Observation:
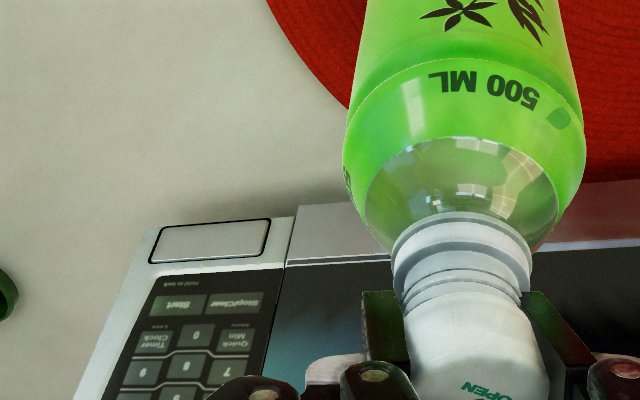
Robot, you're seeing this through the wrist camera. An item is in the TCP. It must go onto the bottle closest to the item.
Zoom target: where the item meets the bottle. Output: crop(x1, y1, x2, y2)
crop(350, 150, 600, 400)
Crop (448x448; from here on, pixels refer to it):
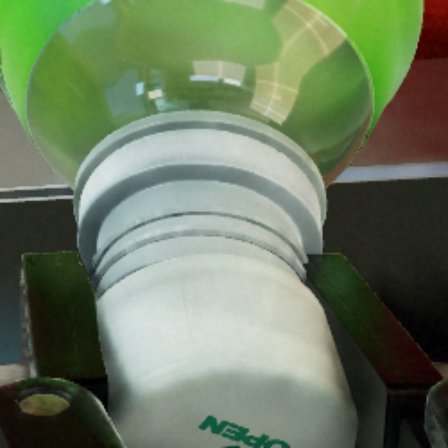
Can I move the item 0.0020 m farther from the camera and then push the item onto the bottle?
No. Swing the item's tail end 9 degrees left and 7 degrees farther from the camera, pivoting on its leading end. Then make that move, and guide it straight on.
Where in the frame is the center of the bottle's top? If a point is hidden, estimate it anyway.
[198, 326]
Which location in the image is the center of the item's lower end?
[198, 344]
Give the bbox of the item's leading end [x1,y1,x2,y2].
[71, 248, 326, 430]
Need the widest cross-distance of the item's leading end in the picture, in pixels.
257
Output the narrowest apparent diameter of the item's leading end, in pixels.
179
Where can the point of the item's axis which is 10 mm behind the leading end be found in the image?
[212, 409]
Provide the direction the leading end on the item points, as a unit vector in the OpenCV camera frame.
[0.00, -0.57, 0.82]
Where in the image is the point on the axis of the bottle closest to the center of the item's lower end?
[198, 354]
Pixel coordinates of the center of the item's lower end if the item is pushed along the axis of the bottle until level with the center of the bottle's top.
[198, 316]
